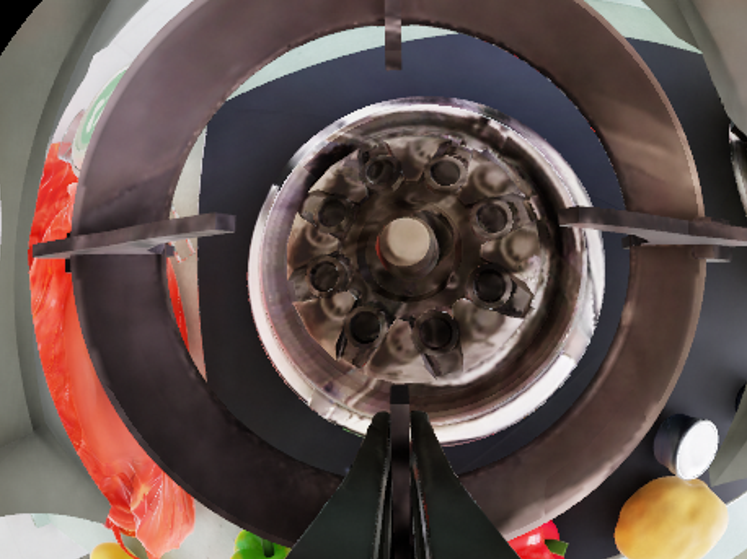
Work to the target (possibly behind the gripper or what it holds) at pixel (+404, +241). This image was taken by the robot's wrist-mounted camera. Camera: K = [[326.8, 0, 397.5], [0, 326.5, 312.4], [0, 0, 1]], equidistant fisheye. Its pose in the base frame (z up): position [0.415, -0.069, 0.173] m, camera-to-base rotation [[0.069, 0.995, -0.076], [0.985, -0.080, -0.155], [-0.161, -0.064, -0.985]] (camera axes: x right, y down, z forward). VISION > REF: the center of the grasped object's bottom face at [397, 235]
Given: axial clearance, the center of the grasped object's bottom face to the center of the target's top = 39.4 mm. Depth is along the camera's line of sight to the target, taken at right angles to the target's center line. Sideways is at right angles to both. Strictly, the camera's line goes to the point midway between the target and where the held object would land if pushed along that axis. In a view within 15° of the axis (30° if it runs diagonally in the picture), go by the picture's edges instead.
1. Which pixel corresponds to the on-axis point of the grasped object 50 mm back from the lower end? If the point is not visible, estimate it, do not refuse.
[396, 205]
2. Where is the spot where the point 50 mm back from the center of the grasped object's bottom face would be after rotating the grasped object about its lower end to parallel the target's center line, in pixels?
[364, 177]
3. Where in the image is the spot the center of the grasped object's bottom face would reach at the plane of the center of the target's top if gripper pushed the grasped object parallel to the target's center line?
[410, 258]
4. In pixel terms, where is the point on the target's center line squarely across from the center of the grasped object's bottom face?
[390, 214]
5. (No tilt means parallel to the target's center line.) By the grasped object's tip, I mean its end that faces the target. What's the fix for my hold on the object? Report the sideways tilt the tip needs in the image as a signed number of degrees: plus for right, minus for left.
4°
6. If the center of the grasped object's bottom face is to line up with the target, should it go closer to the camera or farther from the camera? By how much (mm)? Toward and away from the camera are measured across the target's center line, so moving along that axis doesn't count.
Farther, 9.4 mm
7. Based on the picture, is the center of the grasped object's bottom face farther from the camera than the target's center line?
No
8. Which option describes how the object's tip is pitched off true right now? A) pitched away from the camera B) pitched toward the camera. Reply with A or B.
A
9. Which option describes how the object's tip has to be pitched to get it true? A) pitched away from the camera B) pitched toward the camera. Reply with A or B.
B
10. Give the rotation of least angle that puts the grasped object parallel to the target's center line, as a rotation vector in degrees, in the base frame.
[8, -9, 0]
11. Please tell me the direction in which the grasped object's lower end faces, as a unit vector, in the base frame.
[-0.16, -0.14, -0.98]
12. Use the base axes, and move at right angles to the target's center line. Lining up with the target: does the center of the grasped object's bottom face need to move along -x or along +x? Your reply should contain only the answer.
-x
